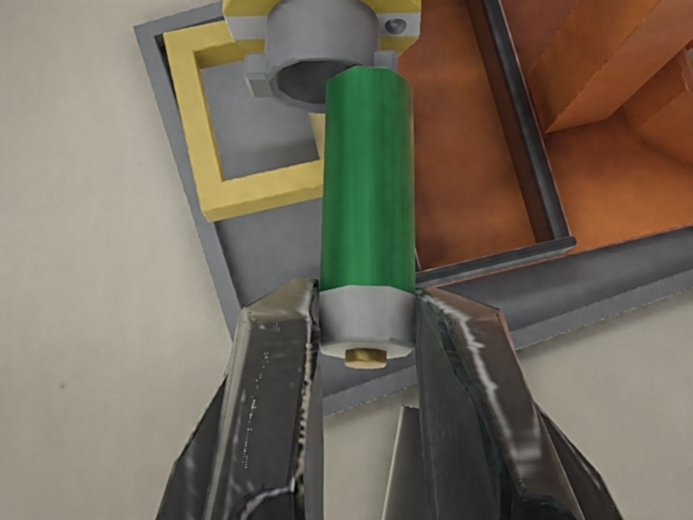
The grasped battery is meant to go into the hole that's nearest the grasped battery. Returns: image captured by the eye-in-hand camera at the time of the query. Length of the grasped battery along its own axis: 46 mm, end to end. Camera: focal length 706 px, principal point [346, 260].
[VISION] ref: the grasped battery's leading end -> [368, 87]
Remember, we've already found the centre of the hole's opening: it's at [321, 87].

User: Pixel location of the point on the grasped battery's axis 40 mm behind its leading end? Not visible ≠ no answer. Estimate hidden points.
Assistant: [366, 325]
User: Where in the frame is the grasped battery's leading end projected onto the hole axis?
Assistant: [320, 99]
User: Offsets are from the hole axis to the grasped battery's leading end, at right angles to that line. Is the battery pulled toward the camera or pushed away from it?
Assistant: pulled
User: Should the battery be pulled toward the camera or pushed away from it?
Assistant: pushed
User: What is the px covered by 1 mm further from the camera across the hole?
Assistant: 2.9
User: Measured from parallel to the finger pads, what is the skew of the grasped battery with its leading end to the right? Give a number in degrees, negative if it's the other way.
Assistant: 0
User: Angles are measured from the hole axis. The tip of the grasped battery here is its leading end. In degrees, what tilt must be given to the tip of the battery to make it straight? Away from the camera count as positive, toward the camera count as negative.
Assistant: -3°
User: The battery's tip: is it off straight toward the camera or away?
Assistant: Away, by 3°.
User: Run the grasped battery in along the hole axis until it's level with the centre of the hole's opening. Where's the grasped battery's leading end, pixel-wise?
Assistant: [368, 75]
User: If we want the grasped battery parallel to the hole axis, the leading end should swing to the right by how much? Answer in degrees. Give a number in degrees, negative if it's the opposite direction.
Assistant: 0
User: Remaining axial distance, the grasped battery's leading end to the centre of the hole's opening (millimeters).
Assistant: 2.2 mm
